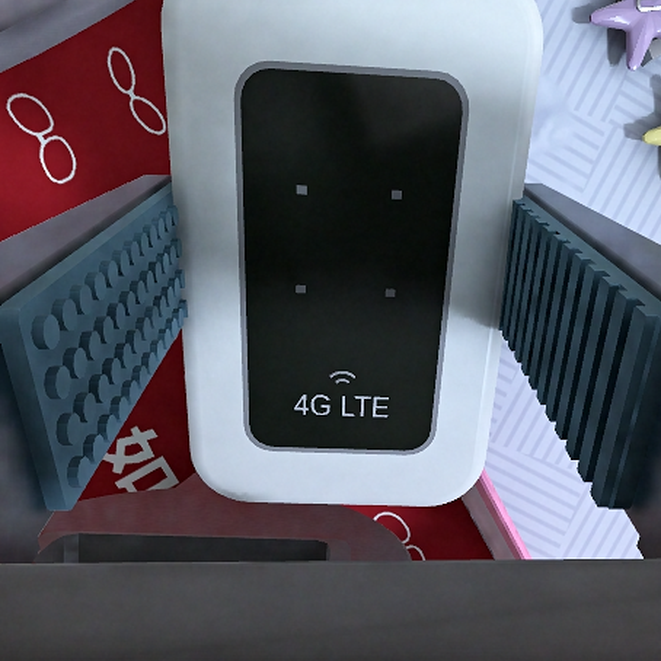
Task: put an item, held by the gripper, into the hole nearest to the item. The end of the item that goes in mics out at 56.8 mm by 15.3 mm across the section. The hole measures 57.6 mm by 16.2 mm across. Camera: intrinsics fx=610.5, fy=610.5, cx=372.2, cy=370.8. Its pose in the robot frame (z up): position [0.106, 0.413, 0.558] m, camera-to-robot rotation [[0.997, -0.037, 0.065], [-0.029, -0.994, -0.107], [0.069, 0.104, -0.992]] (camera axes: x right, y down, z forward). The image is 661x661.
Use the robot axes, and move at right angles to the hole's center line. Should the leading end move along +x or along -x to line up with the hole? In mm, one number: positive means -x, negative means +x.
30
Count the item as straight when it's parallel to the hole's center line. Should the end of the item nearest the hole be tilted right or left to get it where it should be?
left
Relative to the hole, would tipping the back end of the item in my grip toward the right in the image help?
Yes
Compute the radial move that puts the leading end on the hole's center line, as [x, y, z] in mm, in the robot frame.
[-29.7, 2.4, -0.2]
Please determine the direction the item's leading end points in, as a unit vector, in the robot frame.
[-0.06, -0.96, -0.28]
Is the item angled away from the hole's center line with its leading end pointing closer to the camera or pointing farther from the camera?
farther
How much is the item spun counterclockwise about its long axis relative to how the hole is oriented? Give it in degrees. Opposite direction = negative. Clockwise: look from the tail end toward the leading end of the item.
0
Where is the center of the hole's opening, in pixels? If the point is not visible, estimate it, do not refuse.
[189, 551]
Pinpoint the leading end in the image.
[338, 489]
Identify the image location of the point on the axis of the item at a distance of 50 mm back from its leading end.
[347, 246]
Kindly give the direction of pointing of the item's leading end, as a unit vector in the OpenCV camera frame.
[-0.05, 0.93, 0.38]
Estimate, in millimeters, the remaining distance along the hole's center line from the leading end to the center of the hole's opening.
14 mm
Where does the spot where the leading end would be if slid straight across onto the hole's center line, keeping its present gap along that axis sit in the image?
[191, 484]
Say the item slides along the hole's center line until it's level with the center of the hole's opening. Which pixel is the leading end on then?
[335, 554]
